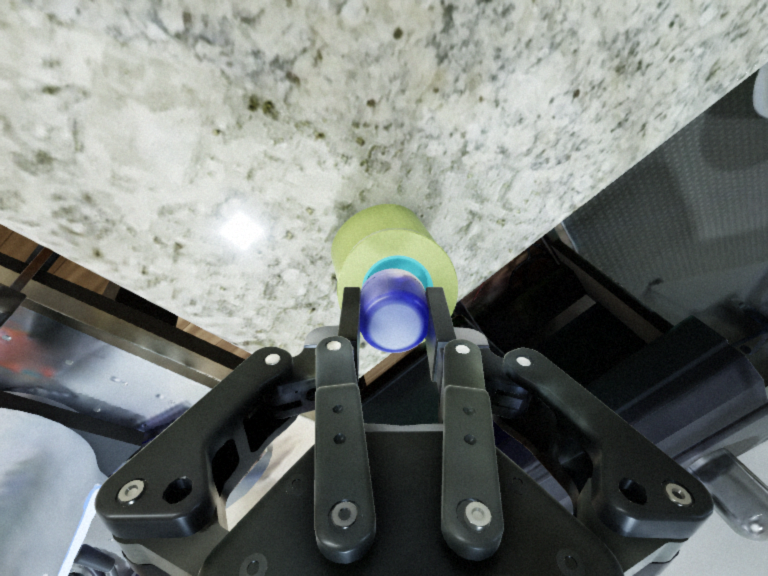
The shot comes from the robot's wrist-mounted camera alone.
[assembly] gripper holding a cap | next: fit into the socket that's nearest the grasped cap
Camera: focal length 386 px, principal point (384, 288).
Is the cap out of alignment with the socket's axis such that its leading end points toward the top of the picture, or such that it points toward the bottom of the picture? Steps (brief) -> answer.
Leading end at (392, 299)
20 mm back along its center line: (394, 321)
If it were straight, that would be at (393, 311)
The difference has a component of 11.0 px toward the bottom of the picture
At about 2.34 px/mm, that's 11.0 / 2.34 = 4.7 mm
Its tail end leans asin(4.7 / 20) = 14° that way, so its leading end points toward the top of the picture
Final answer: Up
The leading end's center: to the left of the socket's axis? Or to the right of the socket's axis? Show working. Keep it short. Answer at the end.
Leading end at (392, 299), socket at (397, 291)
Gap along the axis ≈ 29.0 mm
Pushed straight in, it lands at (391, 285)
Its miss has a component of 6.6 px to the left
Scale that way ≈ 1.87 px/mm
Offset = 6.6 / 1.87 = 3.5 mm
Final answer: Left
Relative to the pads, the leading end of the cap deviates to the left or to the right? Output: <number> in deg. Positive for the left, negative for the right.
1
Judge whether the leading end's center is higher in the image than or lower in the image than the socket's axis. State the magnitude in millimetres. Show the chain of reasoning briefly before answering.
Leading end at (392, 299), socket at (397, 291)
Gap along the axis ≈ 29.0 mm
Pushed straight in, it lands at (391, 285)
Its miss has a component of 5.5 px toward the top of the picture
Scale that way ≈ 1.83 px/mm
Offset = 5.5 / 1.83 = 3.0 mm
Final answer: 3.0 mm higher
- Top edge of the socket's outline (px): (397, 258)
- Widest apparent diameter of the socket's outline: 66 px
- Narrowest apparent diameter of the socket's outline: 64 px
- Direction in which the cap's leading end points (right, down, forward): [-0.03, -0.44, 0.90]
